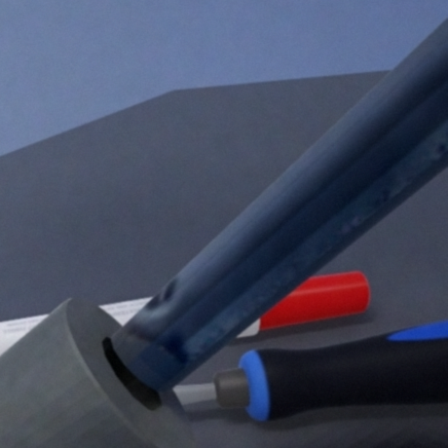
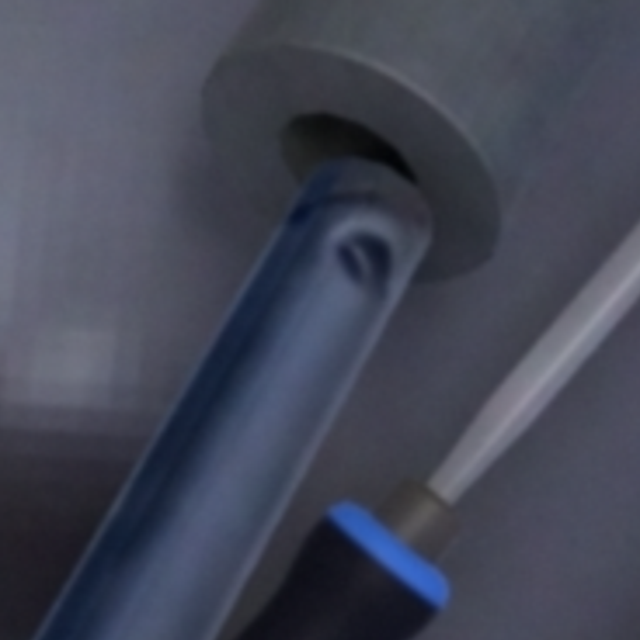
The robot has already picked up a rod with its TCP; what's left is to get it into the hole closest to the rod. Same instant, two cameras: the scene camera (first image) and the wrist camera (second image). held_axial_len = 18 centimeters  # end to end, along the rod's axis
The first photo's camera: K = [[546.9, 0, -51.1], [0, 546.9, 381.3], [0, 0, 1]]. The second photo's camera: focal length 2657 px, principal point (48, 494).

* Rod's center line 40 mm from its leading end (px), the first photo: (352, 175)
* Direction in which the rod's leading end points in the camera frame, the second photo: [0.44, -0.72, 0.54]
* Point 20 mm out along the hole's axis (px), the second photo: (257, 311)
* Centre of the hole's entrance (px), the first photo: (132, 373)
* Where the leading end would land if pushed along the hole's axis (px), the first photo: (135, 365)
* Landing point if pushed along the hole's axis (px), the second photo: (372, 202)
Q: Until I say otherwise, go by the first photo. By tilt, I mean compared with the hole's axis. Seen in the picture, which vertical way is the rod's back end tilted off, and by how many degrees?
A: Up, 6°
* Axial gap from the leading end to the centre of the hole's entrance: 1.1 mm
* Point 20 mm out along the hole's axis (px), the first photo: (239, 300)
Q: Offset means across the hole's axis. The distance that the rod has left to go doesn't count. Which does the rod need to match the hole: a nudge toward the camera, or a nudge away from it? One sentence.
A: It needs a nudge toward the camera.
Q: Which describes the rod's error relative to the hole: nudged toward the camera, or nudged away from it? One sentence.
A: It's nudged away from the camera.
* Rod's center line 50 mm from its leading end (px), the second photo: (166, 565)
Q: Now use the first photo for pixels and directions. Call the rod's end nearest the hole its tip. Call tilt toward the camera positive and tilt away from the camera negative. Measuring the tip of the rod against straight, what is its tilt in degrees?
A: -4°
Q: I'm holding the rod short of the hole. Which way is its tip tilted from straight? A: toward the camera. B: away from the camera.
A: B
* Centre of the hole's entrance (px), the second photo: (348, 168)
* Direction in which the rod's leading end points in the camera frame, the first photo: [-0.55, 0.63, 0.55]
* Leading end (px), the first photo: (140, 362)
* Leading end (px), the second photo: (368, 209)
